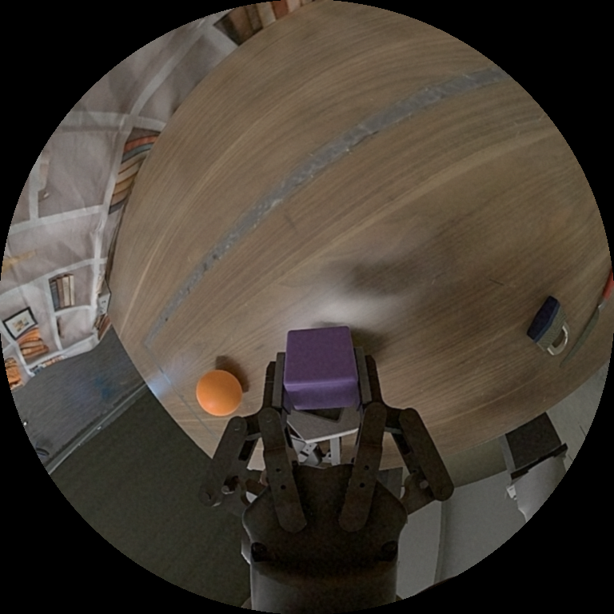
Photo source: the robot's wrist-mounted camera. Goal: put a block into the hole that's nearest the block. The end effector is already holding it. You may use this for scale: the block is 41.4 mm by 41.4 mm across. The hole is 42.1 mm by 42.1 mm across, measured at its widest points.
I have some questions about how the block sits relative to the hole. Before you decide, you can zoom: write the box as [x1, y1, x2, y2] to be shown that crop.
[250, 330, 380, 460]
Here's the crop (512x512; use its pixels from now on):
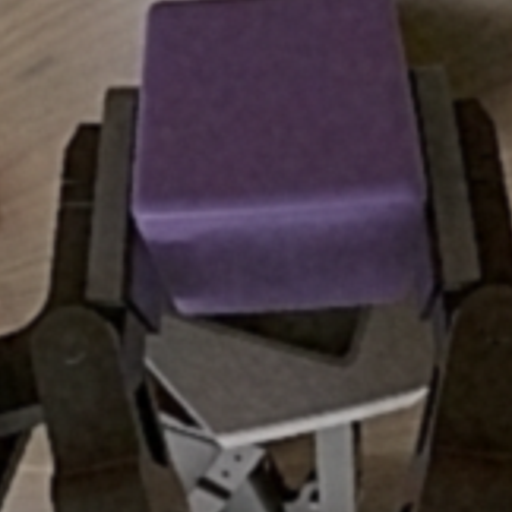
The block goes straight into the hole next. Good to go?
No. Tilt the block's back end 2.0° right and 7.4° to the near side, pivoting on its leading end. Twist it 19.6° clockwise, as seen from its back end. Move the block 2 mm left and 3 mm to the far side. Then guide it straight in.
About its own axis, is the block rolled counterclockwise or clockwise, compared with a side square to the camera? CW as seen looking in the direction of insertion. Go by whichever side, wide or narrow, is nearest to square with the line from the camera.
Clockwise
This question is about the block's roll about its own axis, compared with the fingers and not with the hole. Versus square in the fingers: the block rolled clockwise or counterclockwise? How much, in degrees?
Counterclockwise, 0.8°
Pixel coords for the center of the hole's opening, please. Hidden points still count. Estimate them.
(281,247)
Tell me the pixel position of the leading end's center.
(288,212)
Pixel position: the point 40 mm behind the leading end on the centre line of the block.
(273,91)
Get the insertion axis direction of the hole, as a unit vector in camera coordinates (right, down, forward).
[0.08, 0.65, 0.75]
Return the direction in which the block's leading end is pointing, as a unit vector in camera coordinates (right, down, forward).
[0.12, 0.74, 0.66]
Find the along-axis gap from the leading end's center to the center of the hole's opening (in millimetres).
30 mm
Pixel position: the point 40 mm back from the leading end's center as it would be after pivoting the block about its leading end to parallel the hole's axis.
(284,120)
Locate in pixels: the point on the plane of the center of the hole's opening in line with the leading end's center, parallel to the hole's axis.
(289,258)
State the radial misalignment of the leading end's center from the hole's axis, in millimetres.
3 mm
